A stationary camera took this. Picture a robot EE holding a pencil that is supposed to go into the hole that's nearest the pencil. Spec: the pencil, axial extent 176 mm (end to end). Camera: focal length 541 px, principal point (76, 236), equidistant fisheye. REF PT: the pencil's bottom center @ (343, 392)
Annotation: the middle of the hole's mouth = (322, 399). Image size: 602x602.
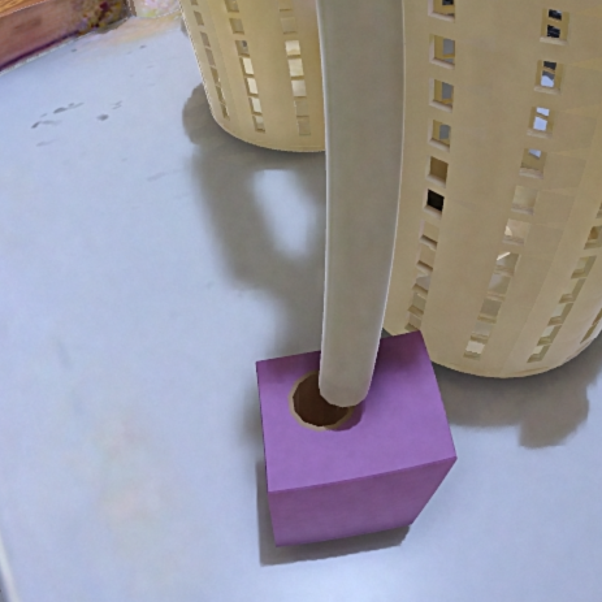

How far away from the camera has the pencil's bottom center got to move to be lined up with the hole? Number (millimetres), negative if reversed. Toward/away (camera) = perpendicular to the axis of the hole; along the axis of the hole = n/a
1.1
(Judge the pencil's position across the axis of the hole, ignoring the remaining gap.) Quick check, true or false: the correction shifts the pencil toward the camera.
False
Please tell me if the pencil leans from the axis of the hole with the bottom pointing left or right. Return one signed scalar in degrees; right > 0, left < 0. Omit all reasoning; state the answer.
-3
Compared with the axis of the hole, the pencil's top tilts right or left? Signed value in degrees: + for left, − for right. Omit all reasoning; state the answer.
-3
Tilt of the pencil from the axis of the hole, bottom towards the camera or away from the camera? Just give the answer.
Towards
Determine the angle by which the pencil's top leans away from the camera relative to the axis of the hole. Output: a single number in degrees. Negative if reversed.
9
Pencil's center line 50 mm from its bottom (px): (361, 26)
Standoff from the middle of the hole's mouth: 4.6 mm
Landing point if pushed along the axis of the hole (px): (341, 406)
